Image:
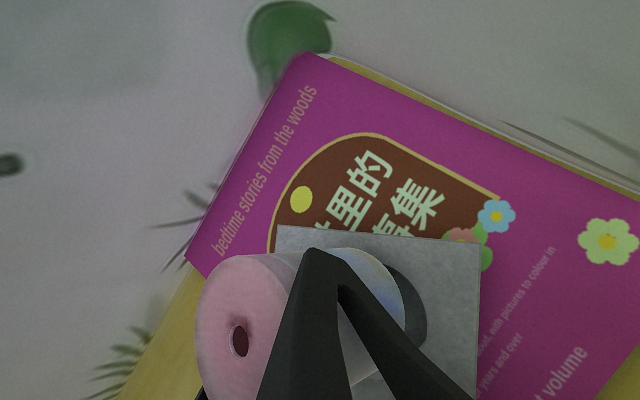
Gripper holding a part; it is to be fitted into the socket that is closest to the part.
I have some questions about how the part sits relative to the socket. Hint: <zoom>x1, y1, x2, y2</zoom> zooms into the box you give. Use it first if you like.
<zoom>200, 130, 470, 400</zoom>
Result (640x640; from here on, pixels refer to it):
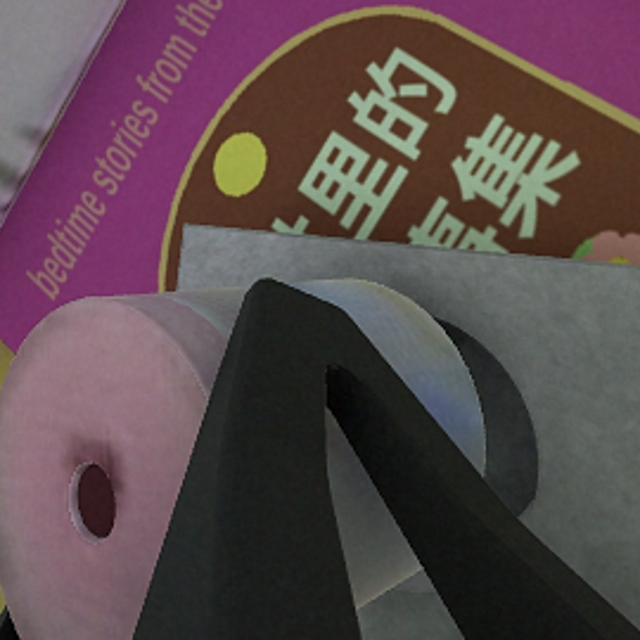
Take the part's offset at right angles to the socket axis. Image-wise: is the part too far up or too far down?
Too far up
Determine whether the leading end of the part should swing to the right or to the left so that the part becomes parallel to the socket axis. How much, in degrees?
Left, 16 degrees
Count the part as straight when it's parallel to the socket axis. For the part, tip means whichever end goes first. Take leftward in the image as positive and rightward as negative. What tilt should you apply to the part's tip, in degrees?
16°
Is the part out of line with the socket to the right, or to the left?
left
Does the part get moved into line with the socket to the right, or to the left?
right
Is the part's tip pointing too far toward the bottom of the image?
No
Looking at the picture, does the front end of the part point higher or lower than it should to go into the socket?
higher
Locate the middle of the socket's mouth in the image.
(397, 446)
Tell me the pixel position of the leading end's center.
(356, 419)
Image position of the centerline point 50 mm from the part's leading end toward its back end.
(127, 491)
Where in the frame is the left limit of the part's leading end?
(252, 404)
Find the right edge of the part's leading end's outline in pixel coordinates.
(489, 439)
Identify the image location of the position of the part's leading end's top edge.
(351, 278)
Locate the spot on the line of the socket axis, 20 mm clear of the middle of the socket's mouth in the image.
(365, 470)
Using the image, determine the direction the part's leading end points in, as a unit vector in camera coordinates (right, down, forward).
[0.63, 0.09, 0.77]
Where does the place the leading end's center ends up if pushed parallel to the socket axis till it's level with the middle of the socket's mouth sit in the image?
(376, 409)
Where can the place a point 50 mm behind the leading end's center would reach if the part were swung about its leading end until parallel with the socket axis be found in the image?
(217, 492)
